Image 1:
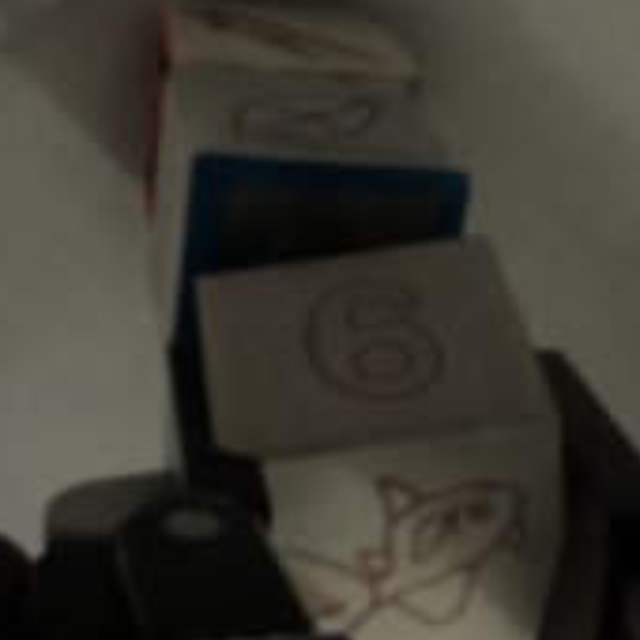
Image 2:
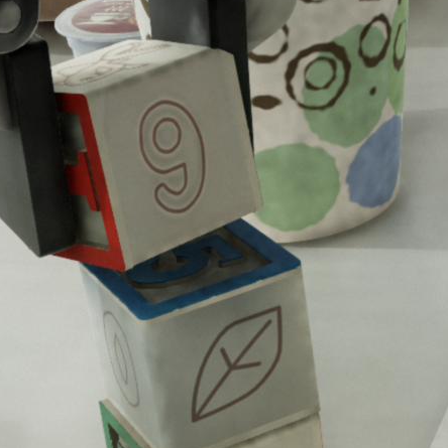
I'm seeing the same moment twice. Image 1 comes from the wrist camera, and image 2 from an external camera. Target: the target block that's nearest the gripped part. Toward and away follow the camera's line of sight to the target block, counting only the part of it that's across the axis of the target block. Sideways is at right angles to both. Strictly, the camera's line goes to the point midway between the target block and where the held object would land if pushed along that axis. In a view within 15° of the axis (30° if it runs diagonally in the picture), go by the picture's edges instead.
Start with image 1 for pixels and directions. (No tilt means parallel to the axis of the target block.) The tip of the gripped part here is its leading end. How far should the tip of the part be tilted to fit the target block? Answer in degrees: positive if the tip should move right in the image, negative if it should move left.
-4°

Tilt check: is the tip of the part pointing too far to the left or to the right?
right

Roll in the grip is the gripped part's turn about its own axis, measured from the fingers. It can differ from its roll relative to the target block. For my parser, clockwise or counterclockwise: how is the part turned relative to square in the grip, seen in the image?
counterclockwise

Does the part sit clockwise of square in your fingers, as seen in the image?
No

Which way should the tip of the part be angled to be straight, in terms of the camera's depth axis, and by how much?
Away from the camera, 8°

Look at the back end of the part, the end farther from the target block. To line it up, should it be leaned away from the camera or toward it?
Toward it

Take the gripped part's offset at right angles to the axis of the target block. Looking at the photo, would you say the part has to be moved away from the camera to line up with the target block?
No

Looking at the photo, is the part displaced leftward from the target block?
No

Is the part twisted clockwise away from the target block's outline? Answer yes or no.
No
